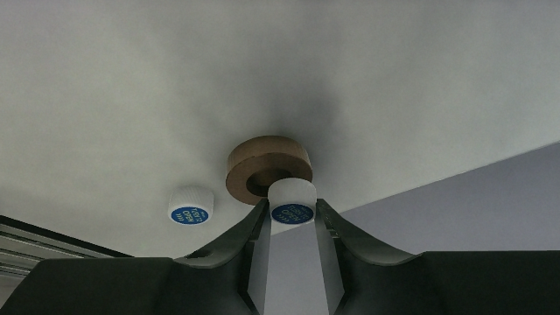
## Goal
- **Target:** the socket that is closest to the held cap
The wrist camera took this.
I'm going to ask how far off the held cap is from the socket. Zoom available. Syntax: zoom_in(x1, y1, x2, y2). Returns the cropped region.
zoom_in(230, 130, 400, 300)
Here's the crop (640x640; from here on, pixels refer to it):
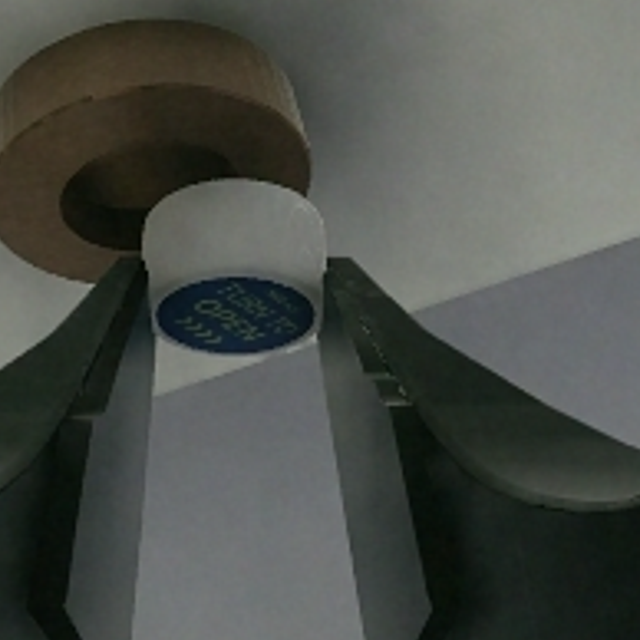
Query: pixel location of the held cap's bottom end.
(233, 232)
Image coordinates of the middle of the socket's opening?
(151, 200)
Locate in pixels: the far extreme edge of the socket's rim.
(162, 249)
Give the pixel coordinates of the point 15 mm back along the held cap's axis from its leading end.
(235, 312)
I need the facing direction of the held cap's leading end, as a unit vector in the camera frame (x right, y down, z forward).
[0.02, -0.74, 0.67]
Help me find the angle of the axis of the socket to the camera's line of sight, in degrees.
54.1 deg
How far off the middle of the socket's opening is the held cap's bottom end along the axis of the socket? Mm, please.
7 mm
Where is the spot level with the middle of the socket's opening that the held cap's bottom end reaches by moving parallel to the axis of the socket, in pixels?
(226, 200)
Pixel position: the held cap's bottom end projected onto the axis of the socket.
(156, 233)
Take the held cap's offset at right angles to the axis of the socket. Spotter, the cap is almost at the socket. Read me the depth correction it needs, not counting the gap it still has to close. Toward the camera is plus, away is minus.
+4 mm
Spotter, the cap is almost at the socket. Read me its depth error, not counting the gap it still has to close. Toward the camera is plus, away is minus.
-4 mm
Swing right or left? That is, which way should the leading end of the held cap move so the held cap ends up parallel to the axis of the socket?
left
